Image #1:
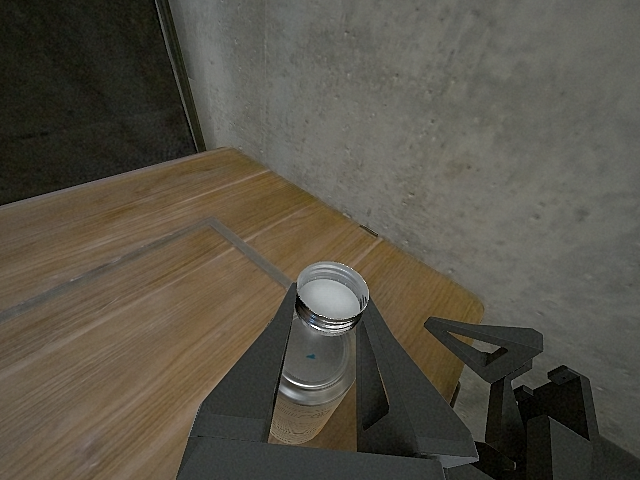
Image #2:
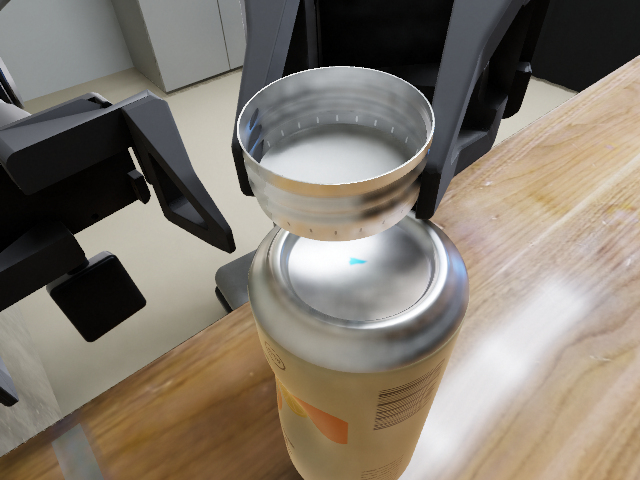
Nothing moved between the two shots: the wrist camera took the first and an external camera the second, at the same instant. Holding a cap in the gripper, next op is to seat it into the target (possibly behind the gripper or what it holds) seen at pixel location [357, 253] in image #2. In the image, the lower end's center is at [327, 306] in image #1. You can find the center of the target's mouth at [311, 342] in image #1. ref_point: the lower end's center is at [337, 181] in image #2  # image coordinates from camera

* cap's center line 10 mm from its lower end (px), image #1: [330, 295]
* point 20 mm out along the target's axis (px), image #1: [315, 327]
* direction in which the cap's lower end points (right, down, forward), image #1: [-0.16, 0.77, 0.62]
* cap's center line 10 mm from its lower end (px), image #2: [335, 145]
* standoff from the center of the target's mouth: 31 mm
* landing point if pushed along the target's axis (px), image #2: [337, 269]
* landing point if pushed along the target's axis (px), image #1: [319, 332]

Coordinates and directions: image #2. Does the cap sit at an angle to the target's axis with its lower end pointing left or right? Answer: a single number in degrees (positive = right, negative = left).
1.5

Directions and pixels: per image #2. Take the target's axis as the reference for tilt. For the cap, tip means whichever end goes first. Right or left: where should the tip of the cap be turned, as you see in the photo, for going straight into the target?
left

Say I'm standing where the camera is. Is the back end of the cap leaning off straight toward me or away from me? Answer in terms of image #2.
Toward

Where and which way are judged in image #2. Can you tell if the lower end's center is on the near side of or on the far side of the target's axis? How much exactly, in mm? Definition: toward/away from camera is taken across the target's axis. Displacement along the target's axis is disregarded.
6 mm to the near side

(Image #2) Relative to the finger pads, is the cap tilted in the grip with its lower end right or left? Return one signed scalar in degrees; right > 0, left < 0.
0.0

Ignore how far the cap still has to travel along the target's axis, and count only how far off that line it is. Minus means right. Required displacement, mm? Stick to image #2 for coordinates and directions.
-6 mm
